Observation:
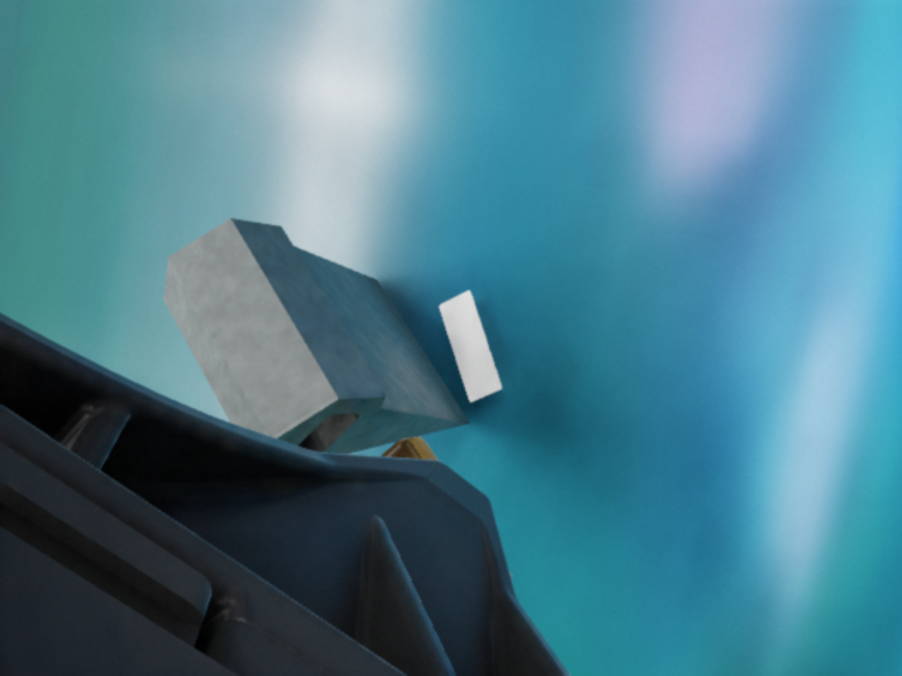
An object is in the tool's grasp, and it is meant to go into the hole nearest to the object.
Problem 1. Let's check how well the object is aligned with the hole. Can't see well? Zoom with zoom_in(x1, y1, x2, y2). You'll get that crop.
zoom_in(270, 300, 510, 540)
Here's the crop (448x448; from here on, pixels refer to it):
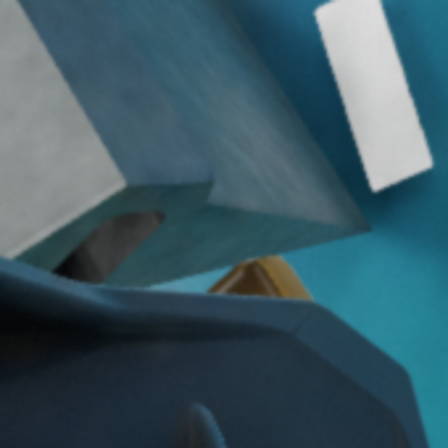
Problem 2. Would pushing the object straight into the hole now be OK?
No. Swing the object's rear end 2 degrees to the left and 4 degrees nearer to the camera, pivoting on its leading end. Twist it 6 degrees anticlockwise, as seen from its rear end. Shift the object 8 mm to the left and 2 mm nearer to the camera. Then slide it straight in.
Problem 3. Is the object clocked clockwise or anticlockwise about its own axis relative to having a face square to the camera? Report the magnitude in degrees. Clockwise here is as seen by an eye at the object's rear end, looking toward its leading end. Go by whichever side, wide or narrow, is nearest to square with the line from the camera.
anticlockwise, 26 degrees
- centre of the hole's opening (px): [99, 255]
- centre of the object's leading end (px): [227, 282]
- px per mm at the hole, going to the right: 11.5
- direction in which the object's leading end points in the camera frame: [-0.55, -0.78, 0.30]
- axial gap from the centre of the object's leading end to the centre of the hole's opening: 7 mm
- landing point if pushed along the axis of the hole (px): [186, 213]
